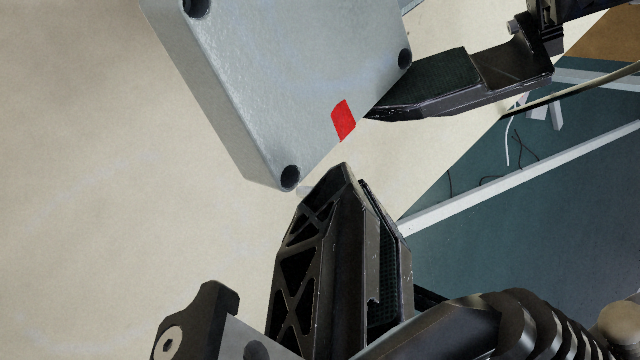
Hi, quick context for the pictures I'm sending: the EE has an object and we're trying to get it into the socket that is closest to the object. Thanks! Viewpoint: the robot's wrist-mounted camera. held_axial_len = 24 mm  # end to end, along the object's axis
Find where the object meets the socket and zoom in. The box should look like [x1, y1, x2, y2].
[240, 140, 340, 240]
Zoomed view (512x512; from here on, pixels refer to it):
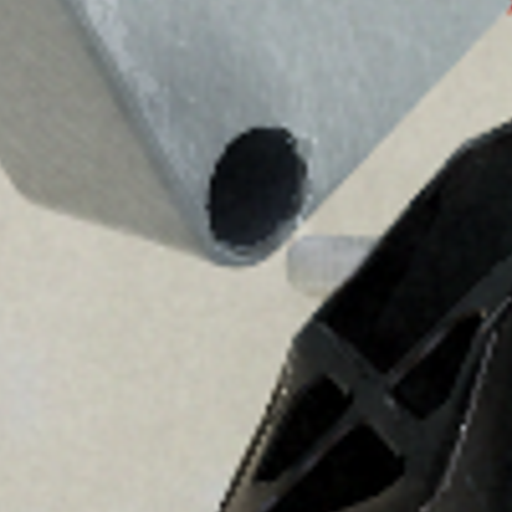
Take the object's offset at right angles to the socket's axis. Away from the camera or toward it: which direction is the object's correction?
Toward the camera.
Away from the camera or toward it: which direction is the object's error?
Away from the camera.
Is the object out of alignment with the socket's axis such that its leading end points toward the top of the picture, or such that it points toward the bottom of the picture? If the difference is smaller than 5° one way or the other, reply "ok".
Down
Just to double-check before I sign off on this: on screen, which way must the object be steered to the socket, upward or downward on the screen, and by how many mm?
Upward, 3.6 mm
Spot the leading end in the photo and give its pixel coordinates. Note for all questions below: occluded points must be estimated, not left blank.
[300, 264]
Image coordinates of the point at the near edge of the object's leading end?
[279, 257]
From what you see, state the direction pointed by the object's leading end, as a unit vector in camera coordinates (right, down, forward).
[-0.79, -0.05, 0.62]
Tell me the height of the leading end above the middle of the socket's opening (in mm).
1.6
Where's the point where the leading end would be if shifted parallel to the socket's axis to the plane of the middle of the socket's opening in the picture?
[283, 258]
